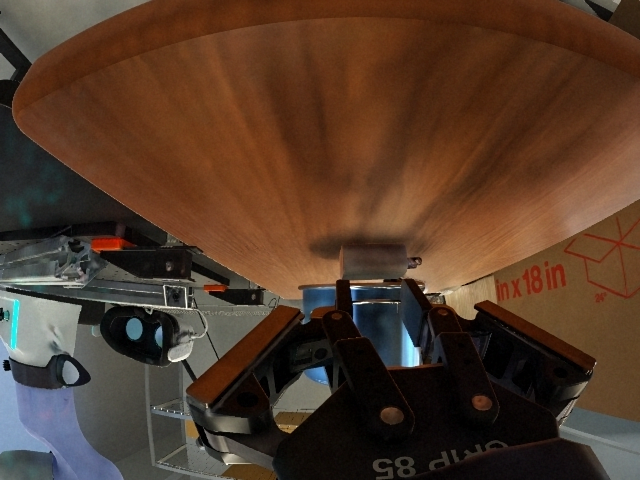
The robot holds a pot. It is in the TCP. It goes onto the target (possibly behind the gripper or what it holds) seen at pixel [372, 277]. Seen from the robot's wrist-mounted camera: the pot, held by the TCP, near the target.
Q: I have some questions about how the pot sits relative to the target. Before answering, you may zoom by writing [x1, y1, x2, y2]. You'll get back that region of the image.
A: [270, 210, 480, 420]
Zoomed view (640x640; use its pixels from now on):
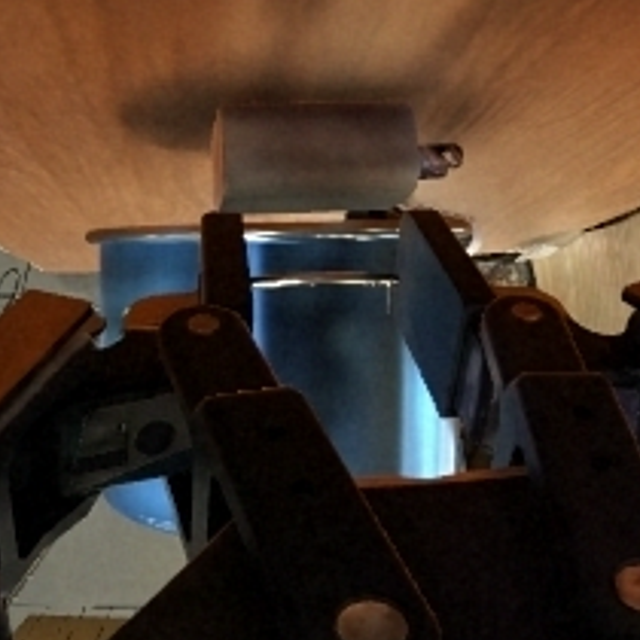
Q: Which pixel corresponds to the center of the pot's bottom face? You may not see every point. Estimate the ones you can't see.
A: (278, 229)
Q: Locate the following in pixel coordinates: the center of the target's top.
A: (311, 206)
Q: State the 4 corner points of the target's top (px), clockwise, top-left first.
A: (221, 198), (419, 191), (388, 211), (213, 218)
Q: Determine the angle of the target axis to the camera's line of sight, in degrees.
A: 81
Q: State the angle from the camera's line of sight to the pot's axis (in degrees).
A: 88
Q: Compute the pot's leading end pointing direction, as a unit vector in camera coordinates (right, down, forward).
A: [0.00, -0.98, 0.19]
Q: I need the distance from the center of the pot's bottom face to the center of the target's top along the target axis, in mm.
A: 5.3
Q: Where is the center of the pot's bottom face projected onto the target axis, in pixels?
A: (313, 226)
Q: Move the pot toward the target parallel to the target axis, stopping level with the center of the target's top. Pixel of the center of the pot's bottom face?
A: (277, 209)
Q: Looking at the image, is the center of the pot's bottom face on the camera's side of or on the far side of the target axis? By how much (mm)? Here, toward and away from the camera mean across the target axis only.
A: Unclear from this view: somewhere between 8.0 mm to the camera's side and 12.0 mm to the far side. I'd look again from closer, or from another side.
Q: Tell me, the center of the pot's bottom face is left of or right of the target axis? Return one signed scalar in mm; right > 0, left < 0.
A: -8.7
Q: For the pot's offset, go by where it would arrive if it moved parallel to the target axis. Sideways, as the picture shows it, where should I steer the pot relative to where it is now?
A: Further right
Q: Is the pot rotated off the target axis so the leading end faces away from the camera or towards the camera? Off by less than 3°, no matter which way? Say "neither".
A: Towards
